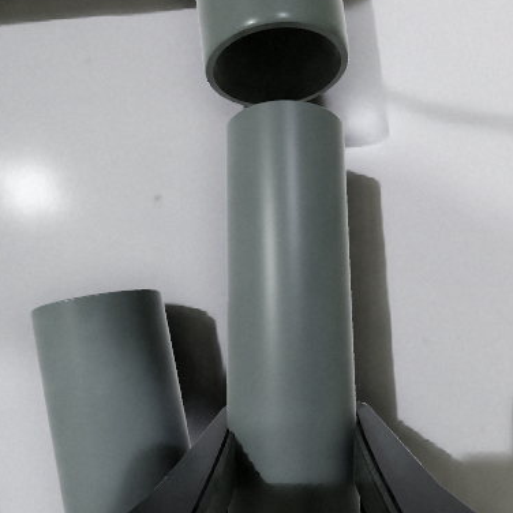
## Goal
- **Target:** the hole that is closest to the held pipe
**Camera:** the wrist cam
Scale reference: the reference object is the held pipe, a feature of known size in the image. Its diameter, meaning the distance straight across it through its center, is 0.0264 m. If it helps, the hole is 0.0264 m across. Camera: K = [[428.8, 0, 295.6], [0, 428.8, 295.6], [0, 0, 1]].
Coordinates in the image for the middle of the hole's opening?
(277, 70)
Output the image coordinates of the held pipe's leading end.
(284, 133)
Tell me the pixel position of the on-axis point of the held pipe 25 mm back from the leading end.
(287, 241)
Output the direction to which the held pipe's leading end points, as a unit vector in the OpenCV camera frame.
[-0.03, -0.99, 0.13]
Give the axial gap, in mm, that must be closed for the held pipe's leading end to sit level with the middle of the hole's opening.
14 mm
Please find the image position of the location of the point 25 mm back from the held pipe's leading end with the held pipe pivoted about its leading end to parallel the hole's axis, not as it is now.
(297, 242)
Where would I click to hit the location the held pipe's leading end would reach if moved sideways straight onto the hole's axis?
(284, 130)
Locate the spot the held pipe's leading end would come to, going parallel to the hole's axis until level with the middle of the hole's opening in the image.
(277, 75)
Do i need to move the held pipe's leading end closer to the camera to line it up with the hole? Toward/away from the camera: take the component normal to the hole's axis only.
Yes
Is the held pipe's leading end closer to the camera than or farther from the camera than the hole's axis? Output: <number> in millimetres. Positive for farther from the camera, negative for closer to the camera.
+2
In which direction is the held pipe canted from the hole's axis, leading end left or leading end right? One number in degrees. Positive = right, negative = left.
+5
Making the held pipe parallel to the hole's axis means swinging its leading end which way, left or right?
Left
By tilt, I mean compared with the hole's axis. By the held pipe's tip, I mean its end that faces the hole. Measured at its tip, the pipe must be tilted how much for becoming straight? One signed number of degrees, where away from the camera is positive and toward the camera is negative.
-4°
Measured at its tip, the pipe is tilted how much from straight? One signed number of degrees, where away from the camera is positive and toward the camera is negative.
+4°
